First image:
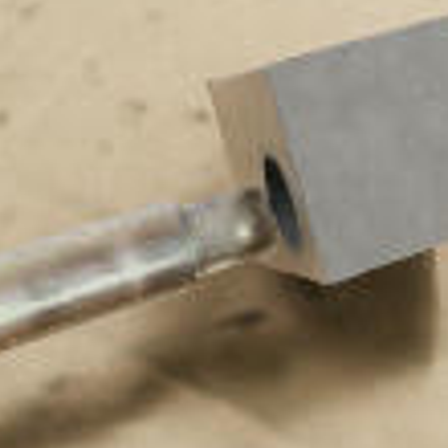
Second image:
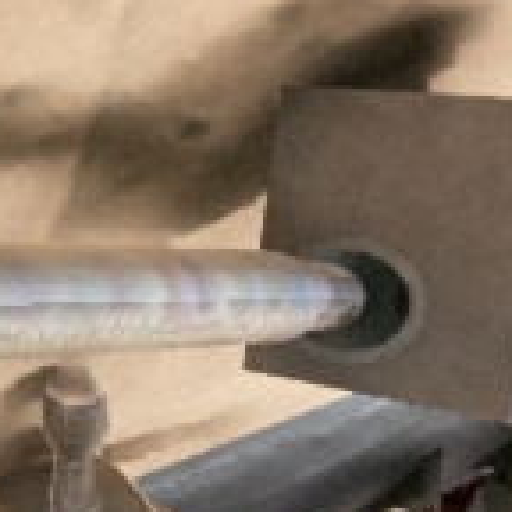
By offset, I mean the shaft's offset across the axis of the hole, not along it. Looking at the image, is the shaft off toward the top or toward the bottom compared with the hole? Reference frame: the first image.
It's off toward the bottom of the image.
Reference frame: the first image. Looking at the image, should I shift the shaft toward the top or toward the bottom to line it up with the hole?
Shift it toward the top of the image.
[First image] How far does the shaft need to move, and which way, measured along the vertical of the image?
1.8 mm toward the top
